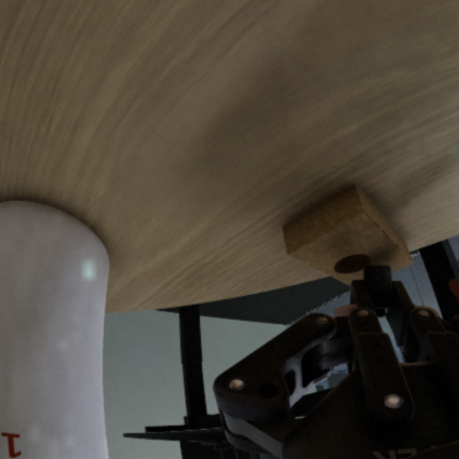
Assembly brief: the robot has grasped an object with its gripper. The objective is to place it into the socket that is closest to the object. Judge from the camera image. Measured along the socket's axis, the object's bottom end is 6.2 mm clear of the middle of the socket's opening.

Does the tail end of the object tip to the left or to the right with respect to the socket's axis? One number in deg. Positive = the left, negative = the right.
+17
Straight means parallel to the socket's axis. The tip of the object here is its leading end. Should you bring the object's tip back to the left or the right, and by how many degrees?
The left, 17°
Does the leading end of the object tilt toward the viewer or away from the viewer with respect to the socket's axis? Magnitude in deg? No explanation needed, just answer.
toward, 21°
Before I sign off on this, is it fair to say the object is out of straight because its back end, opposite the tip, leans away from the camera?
Yes
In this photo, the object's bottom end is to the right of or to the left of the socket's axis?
right
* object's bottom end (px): (377, 266)
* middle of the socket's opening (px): (353, 264)
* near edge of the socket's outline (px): (349, 255)
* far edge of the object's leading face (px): (378, 267)
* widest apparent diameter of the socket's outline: 39 px
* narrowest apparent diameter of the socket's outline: 17 px
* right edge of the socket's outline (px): (372, 258)
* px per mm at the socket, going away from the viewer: 0.8
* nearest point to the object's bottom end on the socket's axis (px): (355, 273)
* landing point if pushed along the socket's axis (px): (374, 256)
